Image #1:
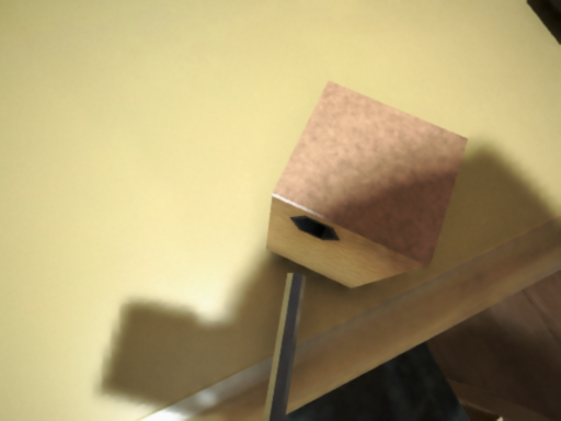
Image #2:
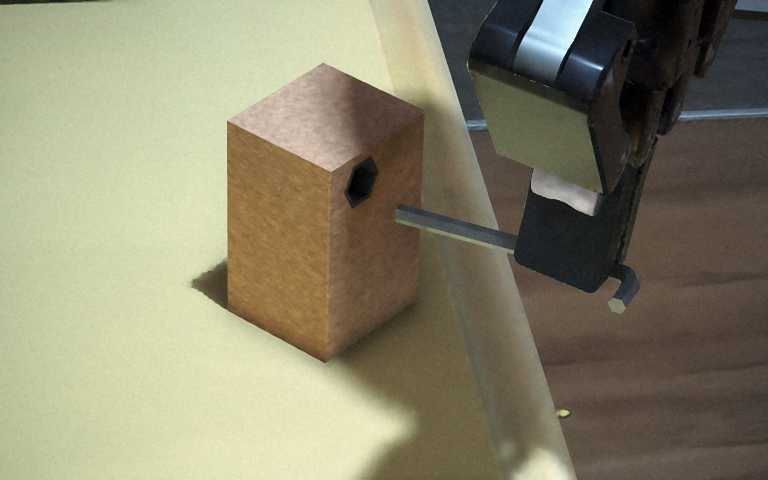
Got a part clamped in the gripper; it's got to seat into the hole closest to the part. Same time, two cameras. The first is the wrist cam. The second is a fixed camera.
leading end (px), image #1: (296, 274)
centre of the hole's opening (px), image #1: (314, 228)
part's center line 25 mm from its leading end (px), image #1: (277, 395)
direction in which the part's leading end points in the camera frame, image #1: [0.18, -0.92, 0.34]
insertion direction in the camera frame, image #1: [0.41, -0.86, 0.31]
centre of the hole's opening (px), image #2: (361, 182)
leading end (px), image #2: (397, 212)
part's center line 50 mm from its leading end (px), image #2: (595, 267)
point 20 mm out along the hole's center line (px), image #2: (427, 215)
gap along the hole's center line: 1.1 cm
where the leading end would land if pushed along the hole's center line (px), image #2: (363, 195)
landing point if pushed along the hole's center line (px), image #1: (314, 234)

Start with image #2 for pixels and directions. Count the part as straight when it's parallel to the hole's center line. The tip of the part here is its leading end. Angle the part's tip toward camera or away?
away

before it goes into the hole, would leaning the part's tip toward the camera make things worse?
yes

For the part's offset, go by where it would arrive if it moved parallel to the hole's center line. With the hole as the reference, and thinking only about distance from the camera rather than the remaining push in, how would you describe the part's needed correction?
Closer to the camera

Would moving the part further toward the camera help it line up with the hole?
Yes
